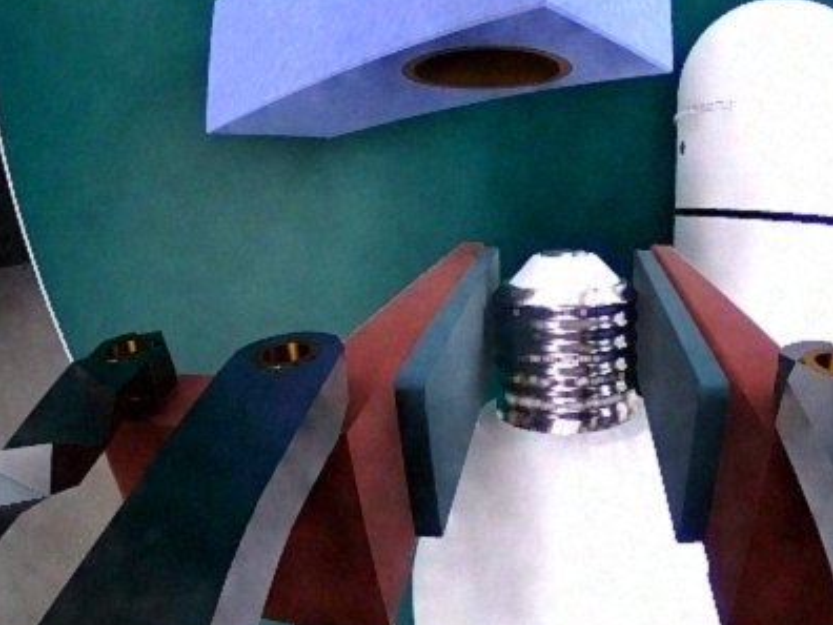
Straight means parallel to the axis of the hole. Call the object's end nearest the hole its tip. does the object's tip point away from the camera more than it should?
no
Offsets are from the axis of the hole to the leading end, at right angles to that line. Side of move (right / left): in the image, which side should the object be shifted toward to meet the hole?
Left
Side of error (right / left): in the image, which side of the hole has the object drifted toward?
Right
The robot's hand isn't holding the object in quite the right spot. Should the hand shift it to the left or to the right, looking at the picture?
It should shift it to the left.
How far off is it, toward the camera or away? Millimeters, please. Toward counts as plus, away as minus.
+4.3 mm
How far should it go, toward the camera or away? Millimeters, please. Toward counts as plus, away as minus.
-4.3 mm
